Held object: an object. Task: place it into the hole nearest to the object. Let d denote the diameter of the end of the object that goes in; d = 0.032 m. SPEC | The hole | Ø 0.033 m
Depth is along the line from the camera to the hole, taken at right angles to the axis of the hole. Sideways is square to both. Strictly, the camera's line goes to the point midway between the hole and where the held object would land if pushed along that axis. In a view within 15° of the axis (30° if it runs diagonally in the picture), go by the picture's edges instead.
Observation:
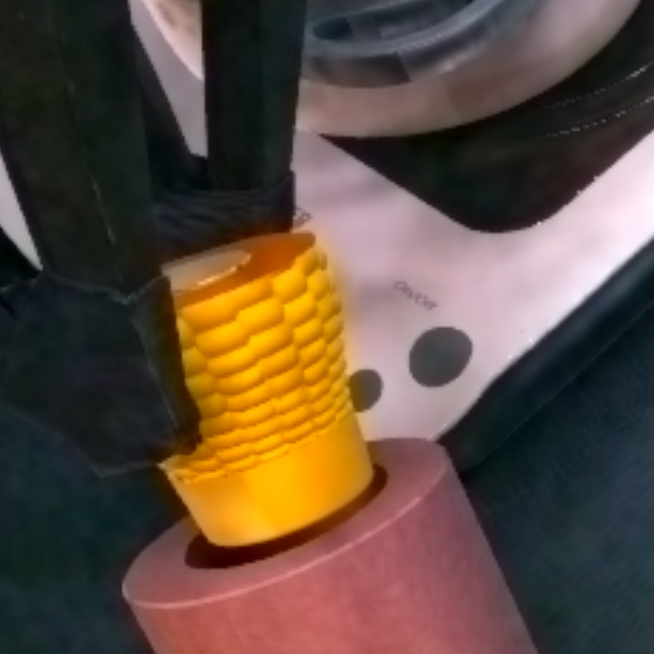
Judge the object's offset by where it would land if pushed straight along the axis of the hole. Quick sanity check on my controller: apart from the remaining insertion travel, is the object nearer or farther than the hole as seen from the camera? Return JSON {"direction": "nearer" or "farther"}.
{"direction": "nearer"}
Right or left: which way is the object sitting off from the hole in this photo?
right
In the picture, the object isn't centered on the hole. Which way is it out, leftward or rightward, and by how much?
Rightward, 1.2 mm
